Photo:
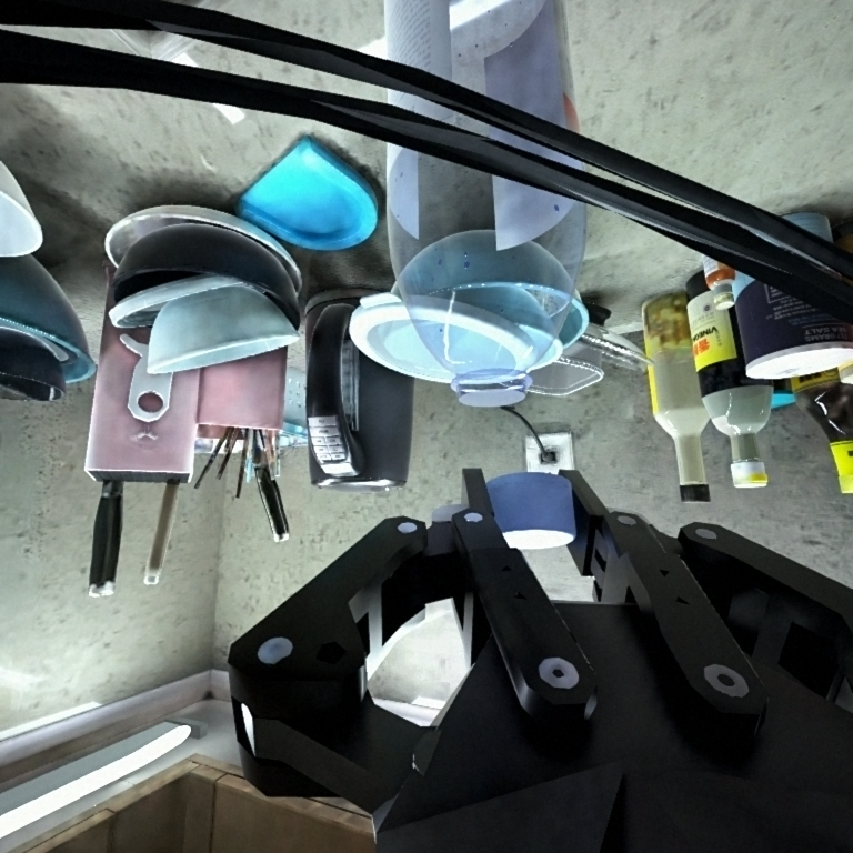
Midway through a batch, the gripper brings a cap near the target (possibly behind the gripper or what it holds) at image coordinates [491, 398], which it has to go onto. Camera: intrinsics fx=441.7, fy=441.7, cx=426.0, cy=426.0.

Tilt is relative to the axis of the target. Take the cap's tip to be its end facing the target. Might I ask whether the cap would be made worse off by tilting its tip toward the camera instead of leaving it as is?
No

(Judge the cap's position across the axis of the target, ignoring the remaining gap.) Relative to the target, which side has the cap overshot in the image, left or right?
Right

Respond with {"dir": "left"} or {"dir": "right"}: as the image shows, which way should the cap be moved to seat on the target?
{"dir": "left"}
